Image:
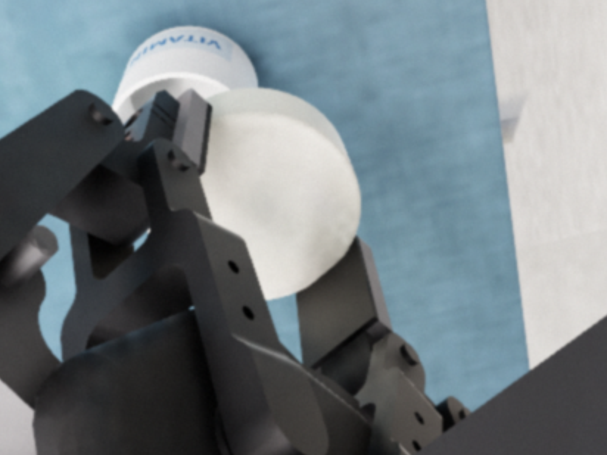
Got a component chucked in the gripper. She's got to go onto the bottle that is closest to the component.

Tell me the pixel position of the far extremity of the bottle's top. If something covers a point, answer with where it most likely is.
(176,210)
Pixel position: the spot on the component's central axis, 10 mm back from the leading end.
(253,195)
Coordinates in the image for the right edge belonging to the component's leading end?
(347,184)
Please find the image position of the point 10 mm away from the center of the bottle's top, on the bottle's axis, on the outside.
(178,158)
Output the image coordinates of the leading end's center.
(252,176)
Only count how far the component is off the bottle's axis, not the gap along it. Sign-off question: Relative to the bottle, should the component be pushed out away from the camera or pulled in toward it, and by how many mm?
Out away from the camera, 8 mm
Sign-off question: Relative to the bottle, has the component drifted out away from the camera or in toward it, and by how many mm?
In toward the camera, 8 mm
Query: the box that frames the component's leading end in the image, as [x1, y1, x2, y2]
[154, 87, 348, 258]
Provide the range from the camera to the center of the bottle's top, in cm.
24.1 cm
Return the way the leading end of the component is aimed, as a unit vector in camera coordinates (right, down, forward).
[-0.06, -0.37, 0.93]
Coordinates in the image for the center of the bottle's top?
(181,143)
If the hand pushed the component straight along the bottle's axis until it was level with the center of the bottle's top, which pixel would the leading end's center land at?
(252,126)
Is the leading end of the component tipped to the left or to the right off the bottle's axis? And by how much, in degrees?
1° left
